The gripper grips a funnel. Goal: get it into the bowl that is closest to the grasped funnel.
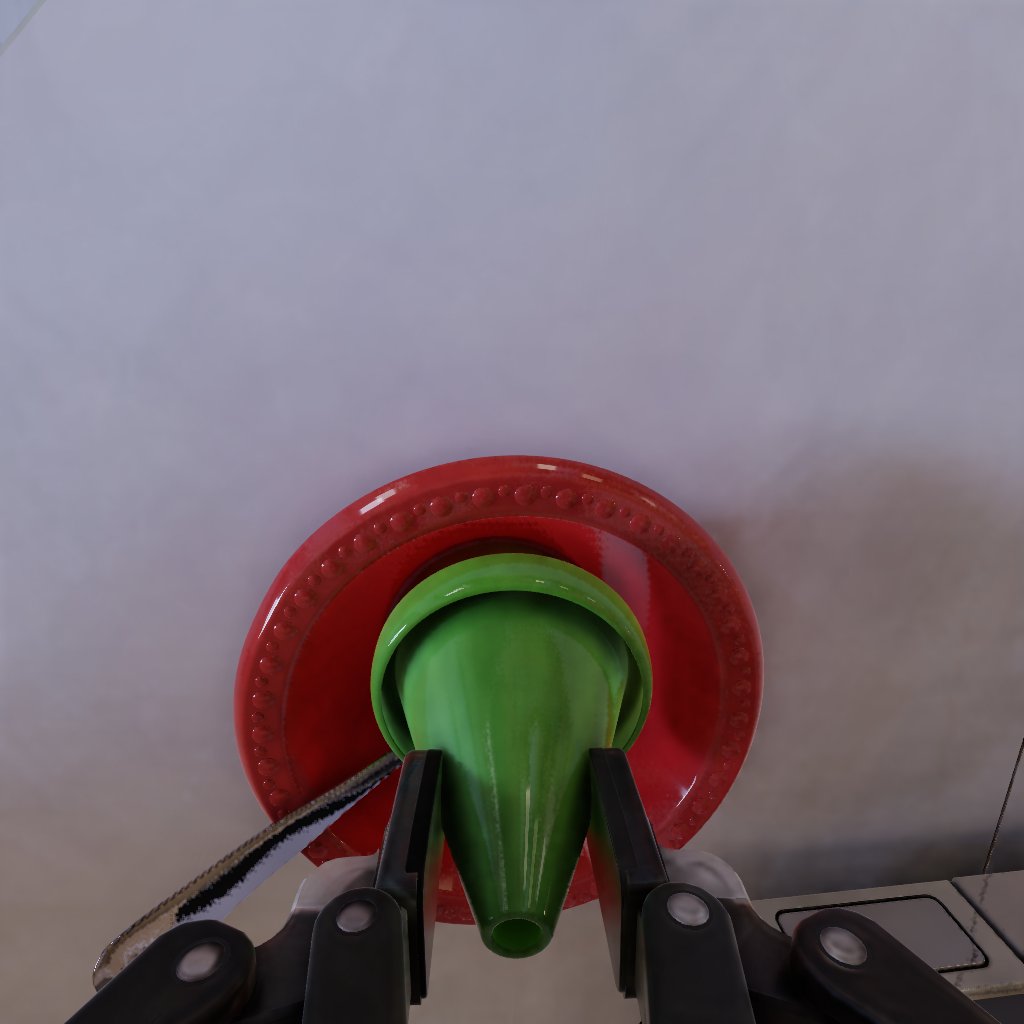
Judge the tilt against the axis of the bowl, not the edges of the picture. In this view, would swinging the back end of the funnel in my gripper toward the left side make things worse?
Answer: Yes
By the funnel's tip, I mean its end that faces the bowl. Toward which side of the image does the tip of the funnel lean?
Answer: Right
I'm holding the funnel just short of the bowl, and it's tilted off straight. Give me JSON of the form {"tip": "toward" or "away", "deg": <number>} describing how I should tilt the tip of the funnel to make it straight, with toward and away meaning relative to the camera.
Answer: {"tip": "away", "deg": 5}
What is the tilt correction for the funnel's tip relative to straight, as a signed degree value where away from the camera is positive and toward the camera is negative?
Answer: +5°
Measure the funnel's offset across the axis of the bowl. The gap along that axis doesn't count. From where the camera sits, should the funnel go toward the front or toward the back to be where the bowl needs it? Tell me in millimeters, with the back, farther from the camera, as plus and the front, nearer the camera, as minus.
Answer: +21.9 mm
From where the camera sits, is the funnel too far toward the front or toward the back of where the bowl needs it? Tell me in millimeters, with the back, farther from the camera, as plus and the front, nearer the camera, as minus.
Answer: -21.9 mm
